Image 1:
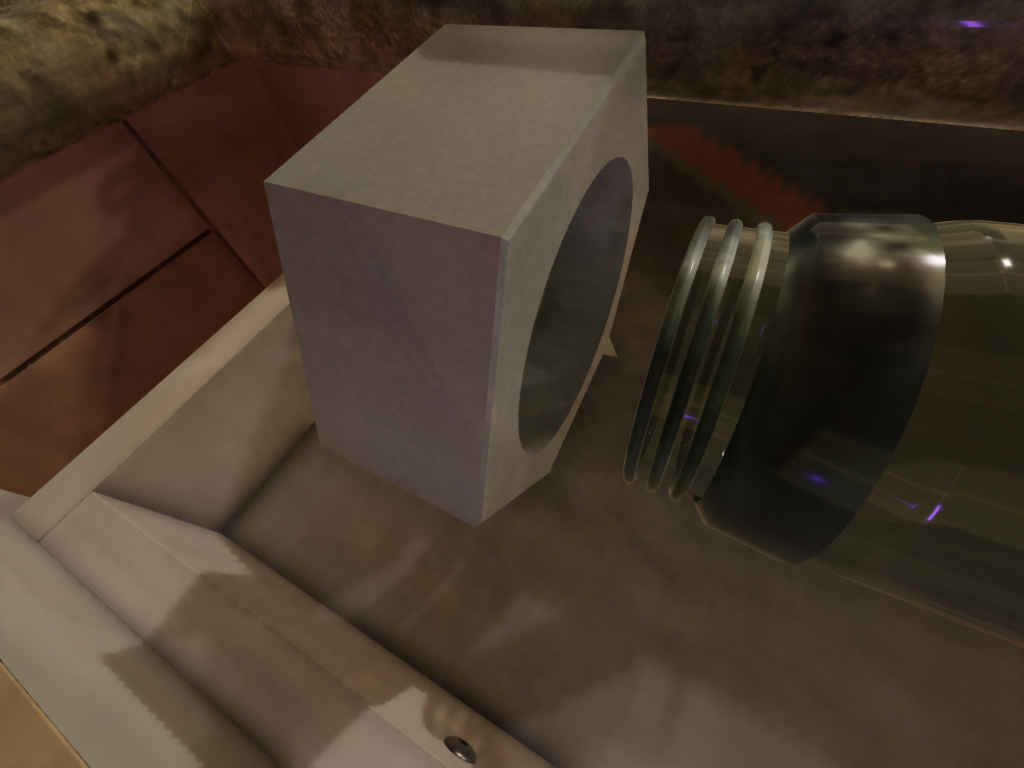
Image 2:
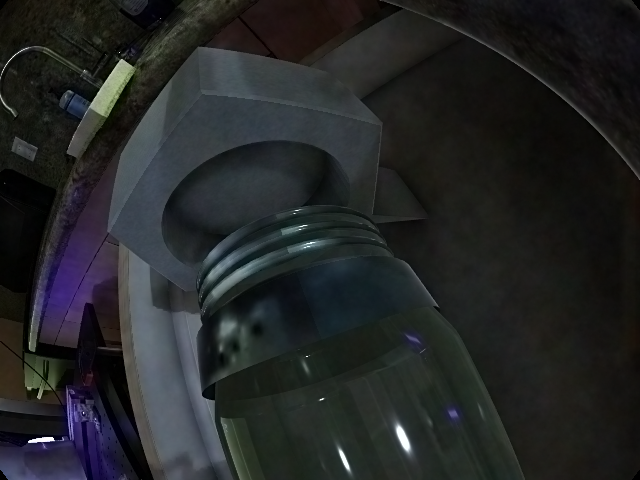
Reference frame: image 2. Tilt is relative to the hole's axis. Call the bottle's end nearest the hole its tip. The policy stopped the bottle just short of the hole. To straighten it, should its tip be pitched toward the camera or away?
Its tip should be pitched toward the camera.
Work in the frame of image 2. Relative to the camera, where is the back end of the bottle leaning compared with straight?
Toward the camera
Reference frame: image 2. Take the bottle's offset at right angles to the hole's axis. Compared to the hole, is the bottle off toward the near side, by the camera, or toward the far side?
Toward the far side, 4.5 mm.
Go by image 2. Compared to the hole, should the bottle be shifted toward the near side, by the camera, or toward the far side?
Toward the near side, 4.5 mm.
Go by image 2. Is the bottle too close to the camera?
No.
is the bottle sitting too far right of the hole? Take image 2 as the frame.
yes
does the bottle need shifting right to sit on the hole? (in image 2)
no
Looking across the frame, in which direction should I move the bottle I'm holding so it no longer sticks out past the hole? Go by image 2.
To the left.
